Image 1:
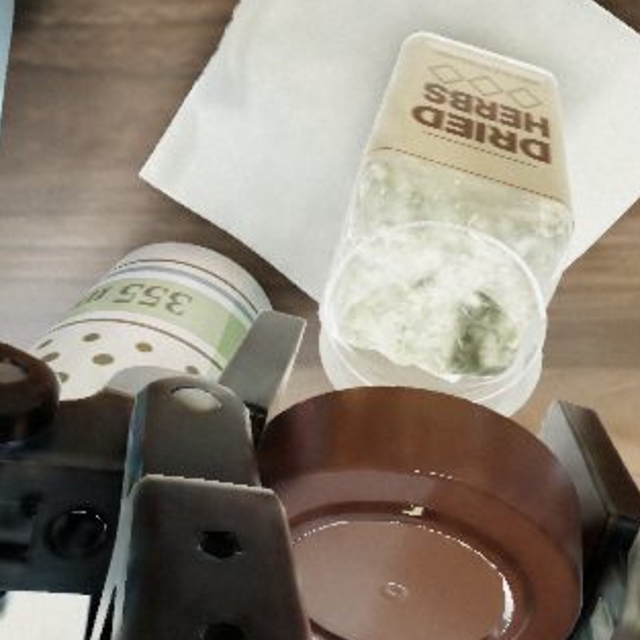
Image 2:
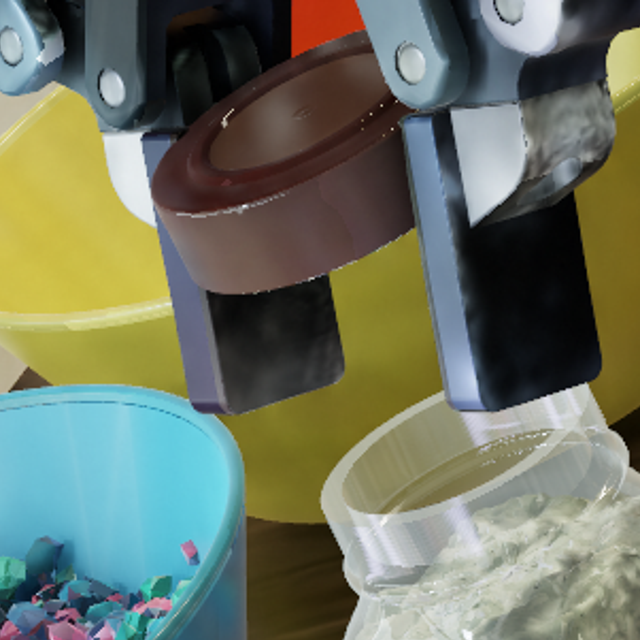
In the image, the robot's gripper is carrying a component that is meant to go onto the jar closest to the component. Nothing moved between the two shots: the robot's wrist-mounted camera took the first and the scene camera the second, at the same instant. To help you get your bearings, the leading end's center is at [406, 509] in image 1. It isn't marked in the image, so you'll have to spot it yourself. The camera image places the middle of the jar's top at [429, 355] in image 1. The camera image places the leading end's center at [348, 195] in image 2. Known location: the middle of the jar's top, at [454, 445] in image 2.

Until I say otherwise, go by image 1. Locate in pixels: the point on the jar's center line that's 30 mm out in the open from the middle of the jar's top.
[410, 488]

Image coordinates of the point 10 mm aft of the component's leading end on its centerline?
[396, 574]

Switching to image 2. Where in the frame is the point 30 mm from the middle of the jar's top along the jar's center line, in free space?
[359, 246]

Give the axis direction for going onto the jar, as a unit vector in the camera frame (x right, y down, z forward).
[0.39, 0.84, 0.38]

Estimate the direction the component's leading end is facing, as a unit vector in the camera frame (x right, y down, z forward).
[0.42, 0.81, 0.40]

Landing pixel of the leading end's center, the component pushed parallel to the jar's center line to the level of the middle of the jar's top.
[462, 434]

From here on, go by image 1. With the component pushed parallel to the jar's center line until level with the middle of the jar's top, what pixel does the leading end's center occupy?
[430, 343]

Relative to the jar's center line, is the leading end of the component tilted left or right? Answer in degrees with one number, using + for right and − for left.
1

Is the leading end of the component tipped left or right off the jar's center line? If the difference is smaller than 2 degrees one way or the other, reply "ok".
ok

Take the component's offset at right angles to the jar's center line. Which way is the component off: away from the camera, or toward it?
toward

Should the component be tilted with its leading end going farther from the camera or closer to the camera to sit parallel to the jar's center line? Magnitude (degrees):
2 degrees farther

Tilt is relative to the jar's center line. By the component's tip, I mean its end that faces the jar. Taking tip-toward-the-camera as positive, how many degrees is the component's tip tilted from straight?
2 degrees
